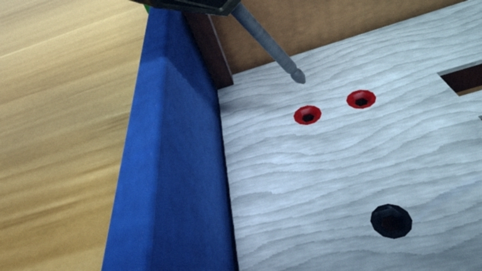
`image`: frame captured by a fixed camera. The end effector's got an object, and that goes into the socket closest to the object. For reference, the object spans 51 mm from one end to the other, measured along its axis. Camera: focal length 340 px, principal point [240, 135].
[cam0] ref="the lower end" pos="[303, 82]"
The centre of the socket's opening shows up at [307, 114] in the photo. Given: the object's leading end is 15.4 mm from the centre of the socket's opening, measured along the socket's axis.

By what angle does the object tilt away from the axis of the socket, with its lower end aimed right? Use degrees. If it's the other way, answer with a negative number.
+23

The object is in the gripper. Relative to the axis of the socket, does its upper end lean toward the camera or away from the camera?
toward

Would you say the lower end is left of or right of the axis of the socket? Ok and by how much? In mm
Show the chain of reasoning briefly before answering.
Lower end at [303, 82], socket at [307, 114]
Gap along the axis ≈ 15.4 mm
Pushed straight in, it lands at [310, 114]
Its miss has a component of 2.9 px right
Scale that way ≈ 2.76 px/mm
Offset = 2.9 / 2.76 = 1.1 mm
So: right, 1.1 mm

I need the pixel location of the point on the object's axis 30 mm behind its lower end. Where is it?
[248, 22]

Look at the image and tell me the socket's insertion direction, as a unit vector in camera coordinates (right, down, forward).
[0.28, 0.67, 0.69]
